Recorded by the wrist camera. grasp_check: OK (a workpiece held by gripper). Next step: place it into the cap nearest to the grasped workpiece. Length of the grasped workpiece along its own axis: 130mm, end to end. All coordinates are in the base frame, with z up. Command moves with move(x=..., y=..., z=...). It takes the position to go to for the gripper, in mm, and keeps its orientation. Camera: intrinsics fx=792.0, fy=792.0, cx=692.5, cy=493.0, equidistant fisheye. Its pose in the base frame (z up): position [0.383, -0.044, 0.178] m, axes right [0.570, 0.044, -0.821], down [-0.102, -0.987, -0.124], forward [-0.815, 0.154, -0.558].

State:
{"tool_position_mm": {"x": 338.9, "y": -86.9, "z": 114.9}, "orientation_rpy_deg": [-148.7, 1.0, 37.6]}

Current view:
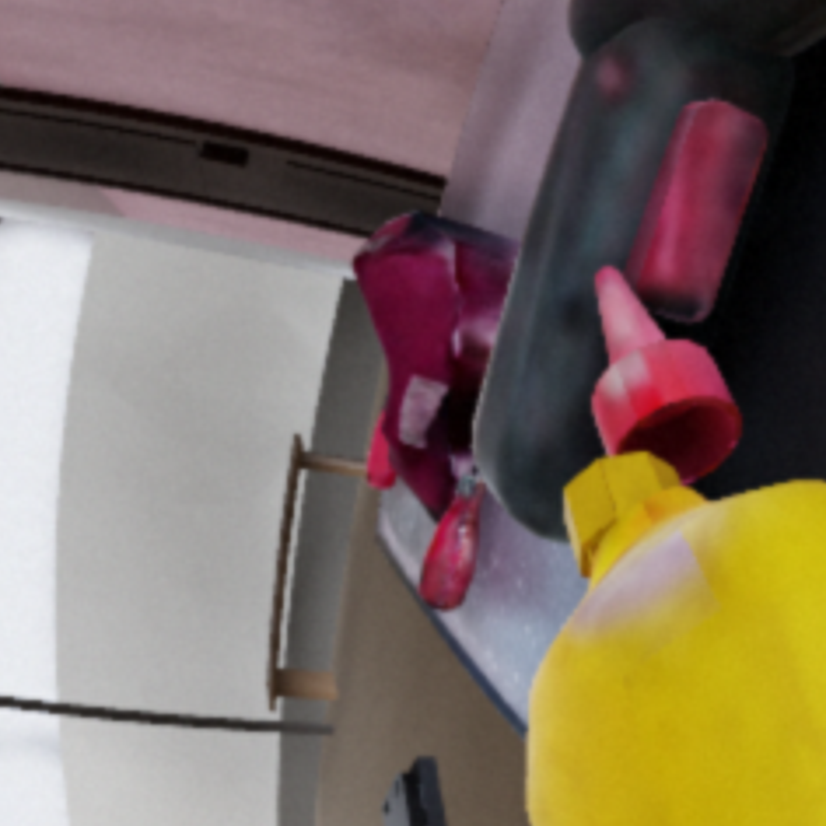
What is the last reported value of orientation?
[-148.7, 1.0, 37.6]

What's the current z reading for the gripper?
114.9 mm

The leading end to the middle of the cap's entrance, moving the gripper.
move(x=336.3, y=-78.8, z=104.7)
